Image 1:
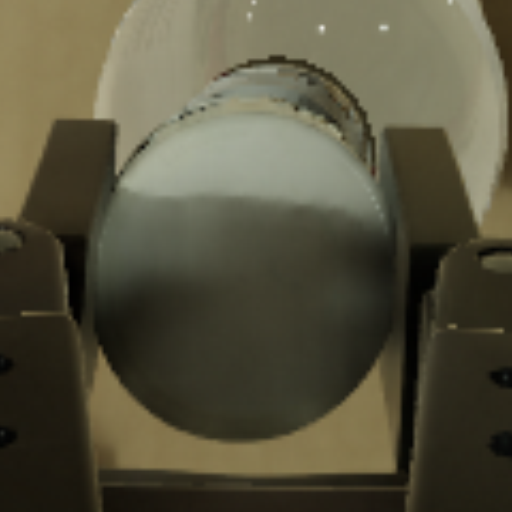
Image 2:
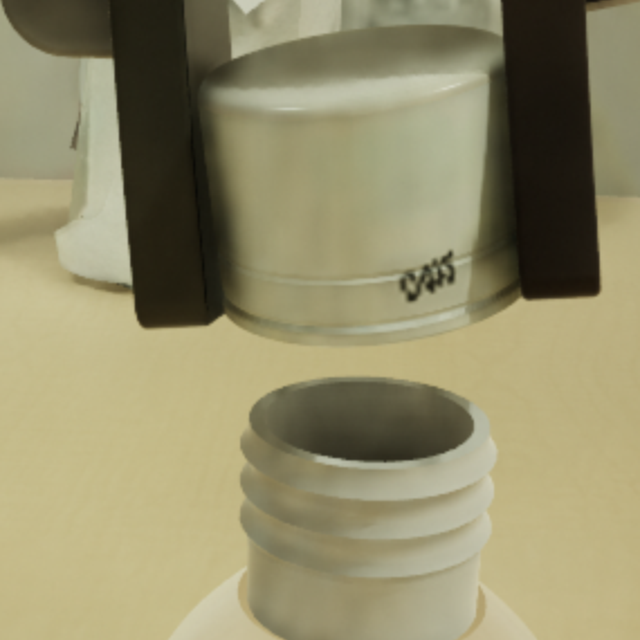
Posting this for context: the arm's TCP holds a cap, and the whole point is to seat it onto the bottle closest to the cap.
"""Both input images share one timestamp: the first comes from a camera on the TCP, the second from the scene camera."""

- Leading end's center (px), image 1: [244, 243]
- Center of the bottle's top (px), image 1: [258, 189]
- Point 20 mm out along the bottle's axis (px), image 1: [236, 224]
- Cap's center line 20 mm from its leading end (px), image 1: [246, 269]
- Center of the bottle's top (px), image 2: [368, 419]
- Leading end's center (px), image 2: [375, 284]
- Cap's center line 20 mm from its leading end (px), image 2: [356, 94]
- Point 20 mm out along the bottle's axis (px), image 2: [376, 233]
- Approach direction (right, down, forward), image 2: [0.01, 0.93, 0.36]
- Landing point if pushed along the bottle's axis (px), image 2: [369, 407]
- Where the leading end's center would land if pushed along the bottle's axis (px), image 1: [258, 217]
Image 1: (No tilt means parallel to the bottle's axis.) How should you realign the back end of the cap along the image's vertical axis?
Tilt it down
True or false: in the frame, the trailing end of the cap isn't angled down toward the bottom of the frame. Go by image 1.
True
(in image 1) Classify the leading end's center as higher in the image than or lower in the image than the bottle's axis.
Lower
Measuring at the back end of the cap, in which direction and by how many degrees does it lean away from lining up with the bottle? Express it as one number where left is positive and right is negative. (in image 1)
-8°
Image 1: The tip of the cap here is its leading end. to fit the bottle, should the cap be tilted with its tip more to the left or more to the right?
right
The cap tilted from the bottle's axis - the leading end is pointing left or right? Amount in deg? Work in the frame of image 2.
Right, 8 degrees
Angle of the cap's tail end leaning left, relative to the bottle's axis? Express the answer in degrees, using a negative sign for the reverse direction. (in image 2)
8
